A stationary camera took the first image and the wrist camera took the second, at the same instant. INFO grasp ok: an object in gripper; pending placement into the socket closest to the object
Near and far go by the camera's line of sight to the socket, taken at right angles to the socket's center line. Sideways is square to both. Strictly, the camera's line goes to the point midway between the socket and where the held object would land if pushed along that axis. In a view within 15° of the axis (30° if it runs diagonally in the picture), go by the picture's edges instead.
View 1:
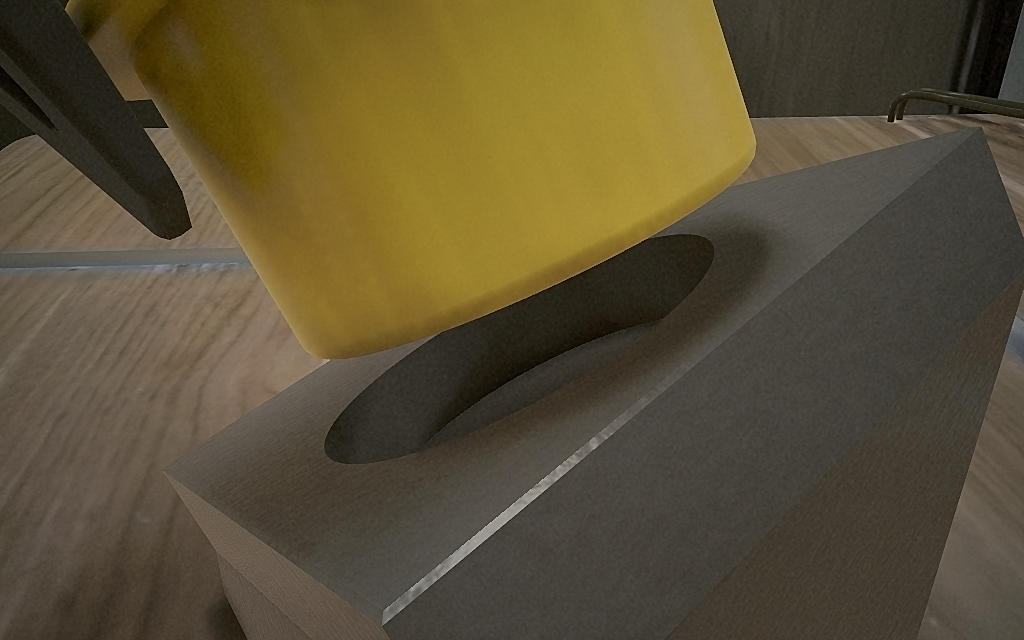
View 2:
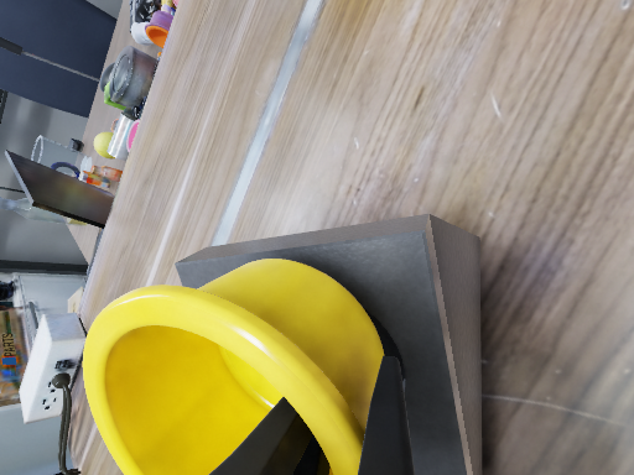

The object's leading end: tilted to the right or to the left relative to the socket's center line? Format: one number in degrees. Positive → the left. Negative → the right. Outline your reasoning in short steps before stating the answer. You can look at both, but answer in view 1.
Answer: Leading end at [529, 253]
30 mm back along its center line: [438, 51]
If it were straight, that would be at [427, 56]
The difference has a component of 12.4 px to the right
At about 7.46 px/mm, that's 12.4 / 7.46 = 1.7 mm
Its back end leans asin(1.7 / 30) = 3° that way, so its leading end points to the left
Answer: 3
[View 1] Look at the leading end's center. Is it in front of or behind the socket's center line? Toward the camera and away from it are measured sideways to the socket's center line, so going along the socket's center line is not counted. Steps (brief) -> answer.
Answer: View 1: leading end at [529, 253], socket at [513, 337]
View 2: leading end at [293, 344], socket at [317, 365]
Let g be the gap along the axis, d the offset away from view 1's camera, and s the offset to the right in view 1
s ≈ 8.2 mm
In view 1 it looks 9.4 mm out along the axis: 0.97 g + 0.24 d - 0.01 s = 9.4
In view 2 it looks -1.8 mm out along the axis: 0.68 g + 0.72 d + 0.12 s = -1.8
Solving: g = 14.0 mm, d = -17.1 mm
Answer: In front
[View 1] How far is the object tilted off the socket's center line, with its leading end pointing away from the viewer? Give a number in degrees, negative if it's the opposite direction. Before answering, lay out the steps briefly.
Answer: Leading end at [529, 253]
30 mm back along its center line: [438, 51]
If it were straight, that would be at [427, 56]
The difference has a component of 0.6 px away from the viewer
At about 0.7 px/mm, that's 0.6 / 0.7 = 0.9 mm
Its back end leans asin(0.9 / 30) = 2° that way, so its leading end points toward the viewer
Answer: -2
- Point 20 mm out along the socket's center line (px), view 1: [455, 230]
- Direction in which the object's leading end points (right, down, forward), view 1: [0.41, 0.89, 0.20]
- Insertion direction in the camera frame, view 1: [0.46, 0.86, 0.22]
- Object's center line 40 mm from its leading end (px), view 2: [222, 432]
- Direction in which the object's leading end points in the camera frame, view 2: [0.40, -0.31, 0.86]
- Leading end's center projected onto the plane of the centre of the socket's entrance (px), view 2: [308, 323]
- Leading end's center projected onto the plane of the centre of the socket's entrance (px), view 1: [573, 337]
